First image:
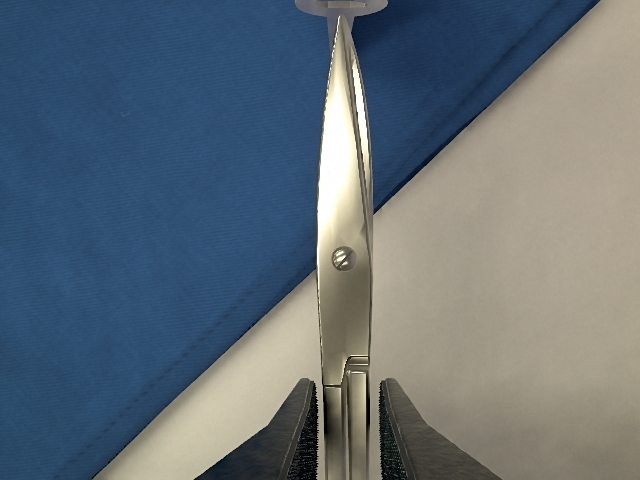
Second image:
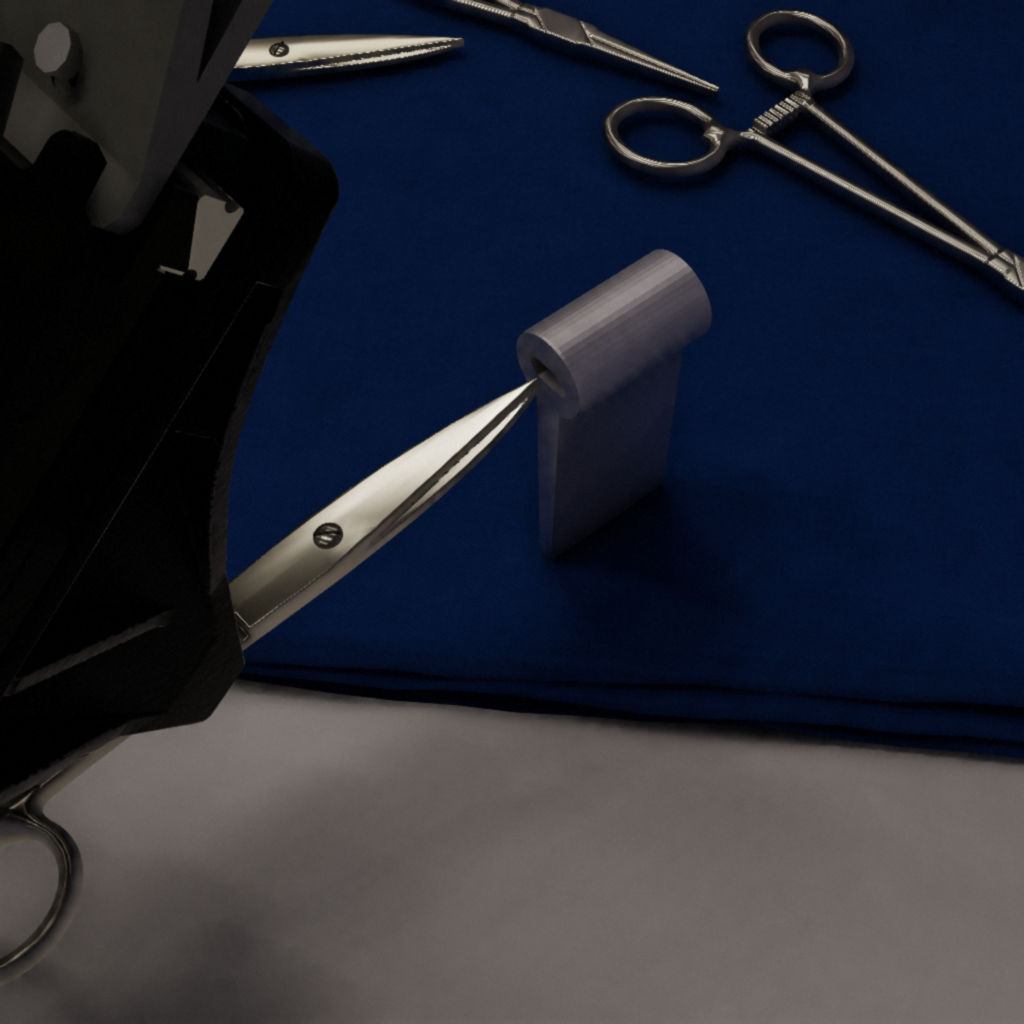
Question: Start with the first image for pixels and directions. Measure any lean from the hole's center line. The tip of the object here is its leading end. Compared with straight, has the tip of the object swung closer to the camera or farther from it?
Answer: closer
